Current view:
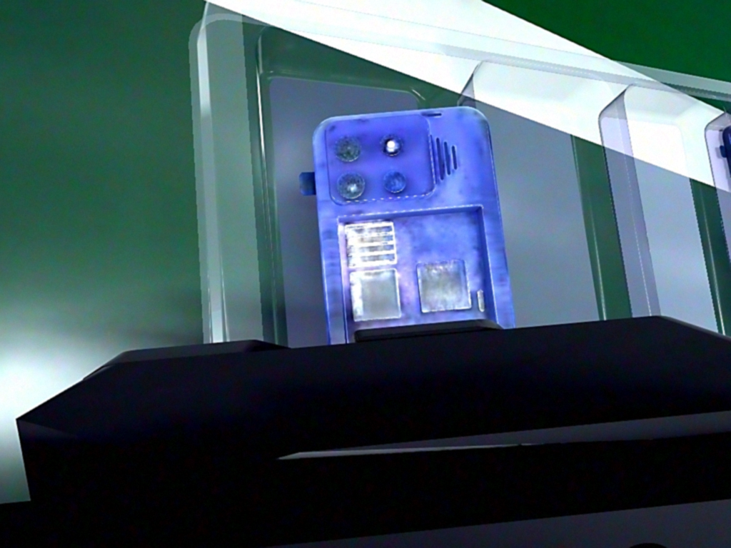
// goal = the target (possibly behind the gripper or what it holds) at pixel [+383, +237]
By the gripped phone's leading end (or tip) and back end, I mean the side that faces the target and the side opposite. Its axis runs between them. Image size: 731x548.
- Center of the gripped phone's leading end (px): [407, 323]
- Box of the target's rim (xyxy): [251, 16, 505, 494]
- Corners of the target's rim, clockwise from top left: [251, 16], [455, 50], [505, 442], [285, 494]
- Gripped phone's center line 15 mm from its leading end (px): [412, 322]
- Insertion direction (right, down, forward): [-0.36, 0.14, 0.92]
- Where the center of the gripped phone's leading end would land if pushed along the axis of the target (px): [386, 325]
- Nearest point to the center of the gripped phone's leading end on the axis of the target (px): [404, 226]
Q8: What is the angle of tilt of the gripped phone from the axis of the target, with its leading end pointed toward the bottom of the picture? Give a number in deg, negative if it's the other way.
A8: +5
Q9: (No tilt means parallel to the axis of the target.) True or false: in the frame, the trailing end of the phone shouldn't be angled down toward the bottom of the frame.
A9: False
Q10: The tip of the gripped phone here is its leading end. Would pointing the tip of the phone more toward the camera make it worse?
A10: No
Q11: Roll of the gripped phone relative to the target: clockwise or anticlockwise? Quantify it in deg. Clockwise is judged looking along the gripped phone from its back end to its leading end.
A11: Clockwise, 1°
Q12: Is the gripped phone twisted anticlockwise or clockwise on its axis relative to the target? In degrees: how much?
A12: Clockwise, 1°
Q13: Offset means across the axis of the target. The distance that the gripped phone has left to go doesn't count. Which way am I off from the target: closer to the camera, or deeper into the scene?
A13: Closer to the camera.
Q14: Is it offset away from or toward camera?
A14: Toward
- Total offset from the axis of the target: 31.4 mm
